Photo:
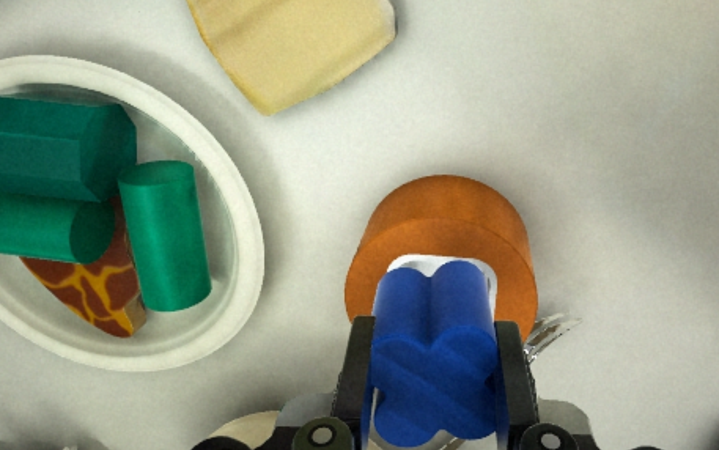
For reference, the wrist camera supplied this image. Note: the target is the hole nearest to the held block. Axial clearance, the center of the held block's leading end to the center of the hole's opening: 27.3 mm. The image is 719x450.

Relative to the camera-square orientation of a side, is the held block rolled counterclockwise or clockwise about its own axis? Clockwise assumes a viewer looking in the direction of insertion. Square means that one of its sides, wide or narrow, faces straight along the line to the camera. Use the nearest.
counterclockwise
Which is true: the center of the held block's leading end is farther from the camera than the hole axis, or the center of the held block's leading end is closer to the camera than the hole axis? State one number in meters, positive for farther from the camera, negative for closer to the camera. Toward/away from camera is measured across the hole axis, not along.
-0.016
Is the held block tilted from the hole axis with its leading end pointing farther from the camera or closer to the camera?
farther
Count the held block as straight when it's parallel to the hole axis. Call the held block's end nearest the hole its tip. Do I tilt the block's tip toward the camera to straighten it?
Yes.
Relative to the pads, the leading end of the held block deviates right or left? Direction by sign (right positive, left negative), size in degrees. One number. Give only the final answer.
0
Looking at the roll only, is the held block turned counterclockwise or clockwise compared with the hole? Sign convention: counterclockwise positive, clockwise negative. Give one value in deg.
11
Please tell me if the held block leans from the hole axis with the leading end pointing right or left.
left
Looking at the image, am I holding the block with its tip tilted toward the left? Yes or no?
Yes
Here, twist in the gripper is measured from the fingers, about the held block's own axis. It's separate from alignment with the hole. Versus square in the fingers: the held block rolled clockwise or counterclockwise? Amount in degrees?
counterclockwise, 11 deg
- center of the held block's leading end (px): (435, 311)
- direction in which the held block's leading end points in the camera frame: [-0.01, -0.30, 0.95]
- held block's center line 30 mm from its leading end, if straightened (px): (427, 376)
